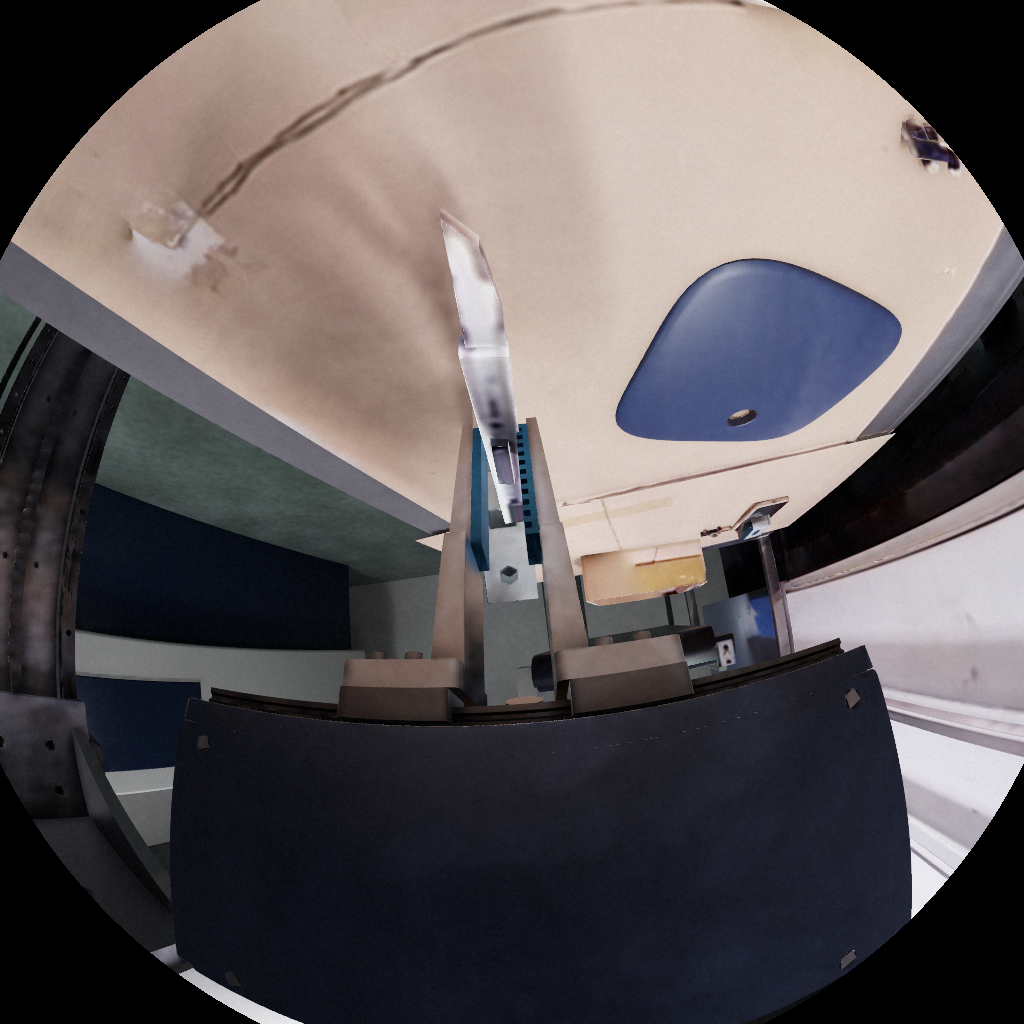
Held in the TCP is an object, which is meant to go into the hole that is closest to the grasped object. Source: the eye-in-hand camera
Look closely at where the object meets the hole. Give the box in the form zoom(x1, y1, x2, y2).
zoom(460, 460, 570, 570)
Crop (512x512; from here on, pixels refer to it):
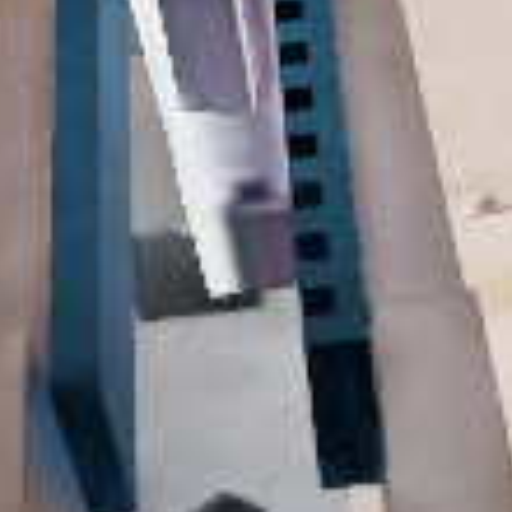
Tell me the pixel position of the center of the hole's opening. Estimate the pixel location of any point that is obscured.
(197, 270)
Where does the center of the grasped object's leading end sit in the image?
(265, 258)
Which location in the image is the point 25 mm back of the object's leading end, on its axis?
(249, 170)
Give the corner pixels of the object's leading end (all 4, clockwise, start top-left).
(204, 229), (319, 217), (326, 288), (210, 300)
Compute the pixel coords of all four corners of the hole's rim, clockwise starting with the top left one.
(127, 231), (257, 216), (268, 309), (138, 324)
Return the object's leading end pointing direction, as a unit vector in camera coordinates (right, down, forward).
[0.07, 0.37, 0.93]
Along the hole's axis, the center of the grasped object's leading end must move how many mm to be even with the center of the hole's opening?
Can't tell exactly when looking along the axis: about 0 to 18 mm. A side view would help.
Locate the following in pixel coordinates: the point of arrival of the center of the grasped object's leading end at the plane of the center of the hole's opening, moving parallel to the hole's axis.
(263, 259)
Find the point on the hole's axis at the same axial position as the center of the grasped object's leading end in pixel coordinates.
(197, 269)
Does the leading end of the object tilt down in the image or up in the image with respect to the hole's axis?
Down
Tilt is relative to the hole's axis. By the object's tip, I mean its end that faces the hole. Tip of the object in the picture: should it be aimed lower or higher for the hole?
higher
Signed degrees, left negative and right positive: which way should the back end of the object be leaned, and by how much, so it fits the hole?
+5°
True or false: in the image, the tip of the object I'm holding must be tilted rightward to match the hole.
False
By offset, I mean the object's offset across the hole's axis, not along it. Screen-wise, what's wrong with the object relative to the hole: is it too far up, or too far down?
It's too far up on the screen.
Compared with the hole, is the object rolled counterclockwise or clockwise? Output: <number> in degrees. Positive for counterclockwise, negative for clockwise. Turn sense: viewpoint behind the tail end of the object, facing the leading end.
-1
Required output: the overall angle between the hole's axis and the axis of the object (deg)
21
